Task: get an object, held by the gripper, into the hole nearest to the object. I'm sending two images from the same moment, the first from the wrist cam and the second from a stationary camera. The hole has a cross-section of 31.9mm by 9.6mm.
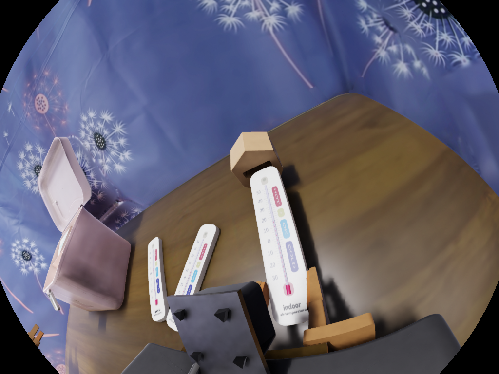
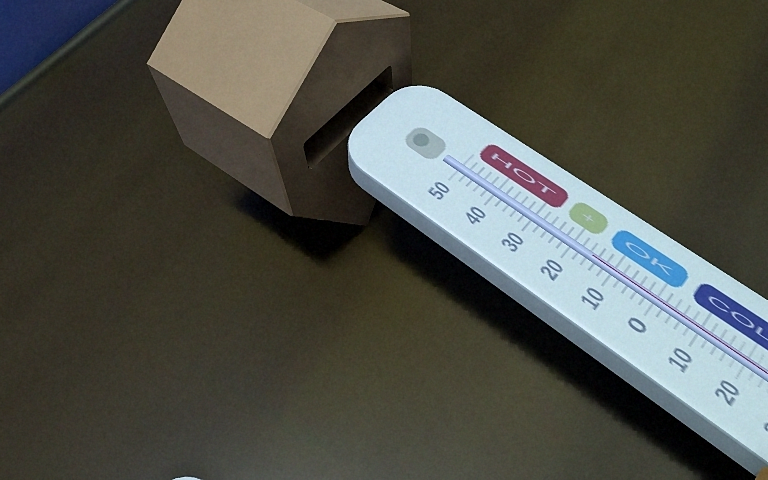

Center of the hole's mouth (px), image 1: (257, 169)
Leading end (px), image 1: (263, 171)
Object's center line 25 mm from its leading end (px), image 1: (267, 190)
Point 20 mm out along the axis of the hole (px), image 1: (260, 182)
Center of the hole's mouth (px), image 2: (350, 116)
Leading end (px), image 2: (373, 119)
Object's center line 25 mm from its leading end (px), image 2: (454, 174)
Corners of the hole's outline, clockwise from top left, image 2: (302, 144), (391, 63), (393, 92), (309, 171)
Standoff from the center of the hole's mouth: 2.9 mm
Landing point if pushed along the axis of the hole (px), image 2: (364, 114)
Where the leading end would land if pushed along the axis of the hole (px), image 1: (262, 169)
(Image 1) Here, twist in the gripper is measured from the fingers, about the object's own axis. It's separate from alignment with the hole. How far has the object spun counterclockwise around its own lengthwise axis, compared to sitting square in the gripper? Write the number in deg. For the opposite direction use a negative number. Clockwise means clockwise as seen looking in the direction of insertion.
0
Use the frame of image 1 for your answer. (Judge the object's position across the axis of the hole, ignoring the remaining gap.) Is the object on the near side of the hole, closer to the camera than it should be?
No
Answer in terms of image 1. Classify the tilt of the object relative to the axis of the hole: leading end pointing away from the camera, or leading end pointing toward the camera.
Toward
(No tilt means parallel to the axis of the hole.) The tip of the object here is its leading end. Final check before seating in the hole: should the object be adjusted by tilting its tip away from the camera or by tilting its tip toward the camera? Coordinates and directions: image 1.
It should be adjusted by tilting its tip 6° away from the camera.
